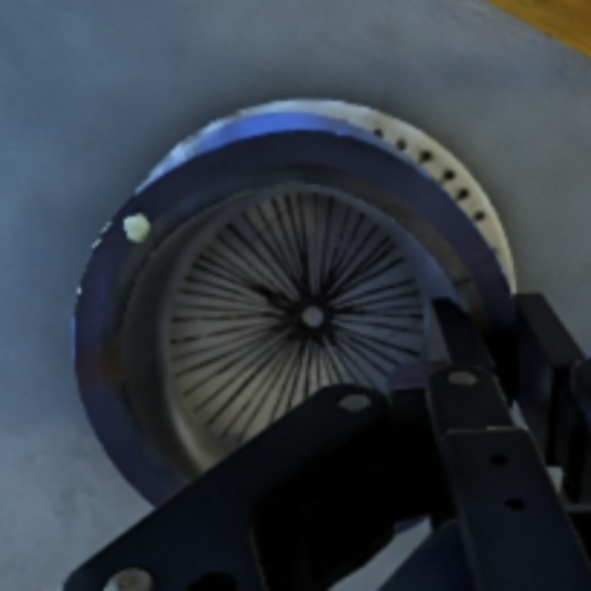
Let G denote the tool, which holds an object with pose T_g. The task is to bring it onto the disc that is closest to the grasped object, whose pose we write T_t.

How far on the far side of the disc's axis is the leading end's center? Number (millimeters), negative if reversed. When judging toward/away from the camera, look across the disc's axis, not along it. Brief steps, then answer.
Leading end at [298, 323], disc at [310, 315]
Gap along the axis ≈ 8.4 mm
Pushed straight on, it lands at [299, 313]
Its miss has a component of 1.2 px closer to the camera
Scale that way ≈ 3.81 px/mm
Offset = 1.2 / 3.81 = 0.3 mm
So: -0.3

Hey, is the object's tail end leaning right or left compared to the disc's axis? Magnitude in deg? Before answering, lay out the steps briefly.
Leading end at [298, 323]
20 mm back along its center line: [293, 352]
If it were straight, that would be at [295, 349]
The difference has a component of 1.5 px left
At about 4.62 px/mm, that's 1.5 / 4.62 = 0.3 mm
Its tail end leans asin(0.3 / 20) = 1° that way, so its leading end points right
So: Left, 1 degree

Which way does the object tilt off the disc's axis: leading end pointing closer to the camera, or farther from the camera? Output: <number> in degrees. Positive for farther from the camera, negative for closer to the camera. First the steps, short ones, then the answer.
If it were straight, the object would be seen about 17° from end-on
It's seen about 19° from end-on
Its tail end leans 19 - 17 = 2° farther from the camera, so its leading end points closer to the camera
So: -2

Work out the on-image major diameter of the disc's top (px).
414 px

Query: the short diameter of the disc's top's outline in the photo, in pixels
396 px

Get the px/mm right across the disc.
4.0
